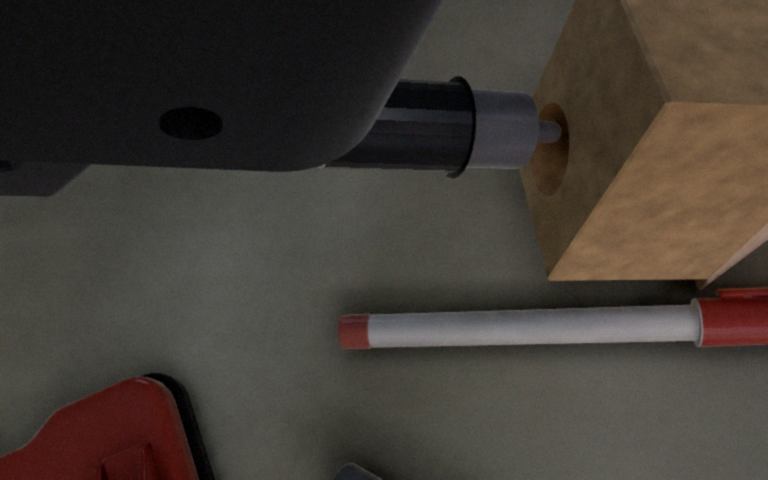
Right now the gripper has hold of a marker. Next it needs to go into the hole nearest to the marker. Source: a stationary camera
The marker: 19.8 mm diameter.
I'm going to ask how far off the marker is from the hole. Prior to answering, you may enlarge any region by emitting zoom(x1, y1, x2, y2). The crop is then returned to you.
zoom(300, 0, 720, 420)
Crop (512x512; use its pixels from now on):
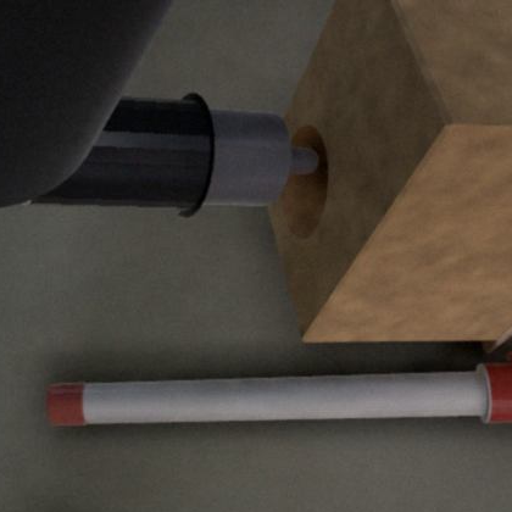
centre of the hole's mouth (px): (303, 182)
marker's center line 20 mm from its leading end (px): (210, 156)
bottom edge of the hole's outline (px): (299, 239)
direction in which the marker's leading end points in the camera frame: [0.95, -0.01, 0.31]
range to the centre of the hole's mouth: 15.9 cm
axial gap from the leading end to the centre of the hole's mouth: 2.5 mm
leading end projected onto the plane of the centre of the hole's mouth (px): (330, 161)

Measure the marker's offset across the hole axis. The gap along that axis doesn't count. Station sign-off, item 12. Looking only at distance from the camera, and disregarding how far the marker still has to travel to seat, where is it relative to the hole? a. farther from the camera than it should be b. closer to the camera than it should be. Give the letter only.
b

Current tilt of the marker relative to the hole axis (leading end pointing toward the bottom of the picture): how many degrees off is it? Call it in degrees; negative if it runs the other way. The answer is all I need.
1

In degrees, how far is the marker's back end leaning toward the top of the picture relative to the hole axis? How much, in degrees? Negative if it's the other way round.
1

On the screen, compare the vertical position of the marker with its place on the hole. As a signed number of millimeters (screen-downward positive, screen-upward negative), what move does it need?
+3.8 mm

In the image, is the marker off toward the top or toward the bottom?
Top

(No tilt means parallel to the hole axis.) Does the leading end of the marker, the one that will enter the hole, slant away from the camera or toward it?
away

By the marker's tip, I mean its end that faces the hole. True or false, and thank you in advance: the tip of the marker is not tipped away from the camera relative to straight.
False
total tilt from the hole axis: 8 degrees
